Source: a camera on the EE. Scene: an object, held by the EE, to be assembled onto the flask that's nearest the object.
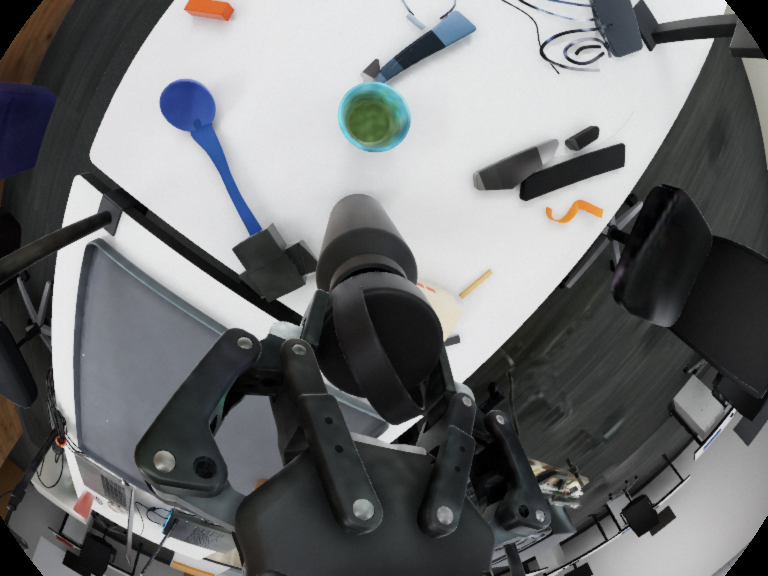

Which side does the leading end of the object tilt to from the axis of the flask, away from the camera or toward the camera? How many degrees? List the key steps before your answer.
If it were straight, the object would be seen about 33° from end-on
It's seen about 29° from end-on
Its tail end leans 33 - 29 = 4° toward the camera, so its leading end points away from the camera
So: away, 4 degrees
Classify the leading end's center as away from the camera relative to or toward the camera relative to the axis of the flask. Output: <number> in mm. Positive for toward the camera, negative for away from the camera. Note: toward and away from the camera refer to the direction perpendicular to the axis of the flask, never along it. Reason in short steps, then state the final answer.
Leading end at [375, 326], flask at [371, 303]
Gap along the axis ≈ 31.0 mm
Pushed straight on, it lands at [370, 299]
Its miss has a component of 3.8 px toward the camera
Scale that way ≈ 1.46 px/mm
Offset = 3.8 / 1.46 = 2.6 mm
So: 2.6
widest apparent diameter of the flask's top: 85 px
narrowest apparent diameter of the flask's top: 74 px
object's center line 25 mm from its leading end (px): [380, 353]
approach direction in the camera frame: [-0.12, -0.42, 0.90]
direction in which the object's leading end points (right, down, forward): [-0.12, -0.37, 0.92]
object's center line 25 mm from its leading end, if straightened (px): [380, 356]
